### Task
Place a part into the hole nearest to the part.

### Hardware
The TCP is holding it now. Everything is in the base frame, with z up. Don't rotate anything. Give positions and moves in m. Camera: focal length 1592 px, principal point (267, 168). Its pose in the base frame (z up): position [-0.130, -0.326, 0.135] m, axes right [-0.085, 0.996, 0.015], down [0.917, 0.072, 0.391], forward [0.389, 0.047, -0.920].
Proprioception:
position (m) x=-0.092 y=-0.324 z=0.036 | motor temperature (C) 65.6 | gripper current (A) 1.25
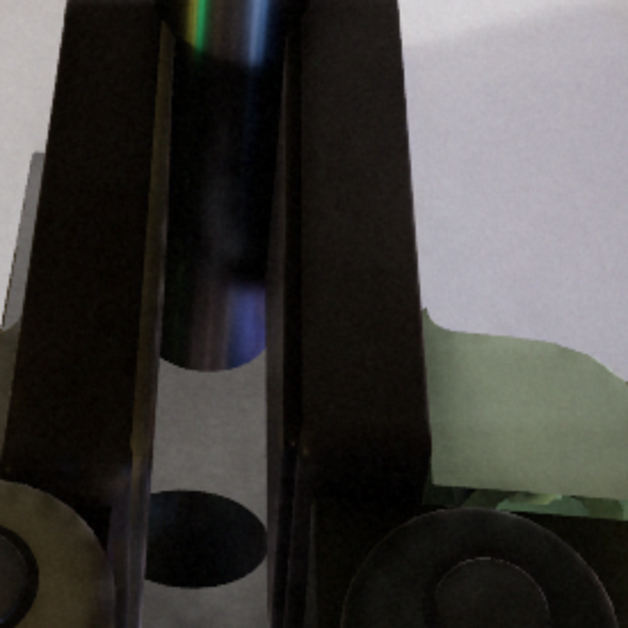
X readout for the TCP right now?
-0.092 m

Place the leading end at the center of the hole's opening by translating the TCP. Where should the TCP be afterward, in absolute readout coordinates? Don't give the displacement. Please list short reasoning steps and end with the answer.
Now at x=-0.092 y=-0.324 z=0.036
Move by x=0.015 y=0.000 z=0.004
x: -0.092 + 0.015 = -0.077
y: -0.324 + 0.000 = -0.324
z: 0.036 + 0.004 = 0.040
Final answer: x=-0.077 y=-0.324 z=0.040
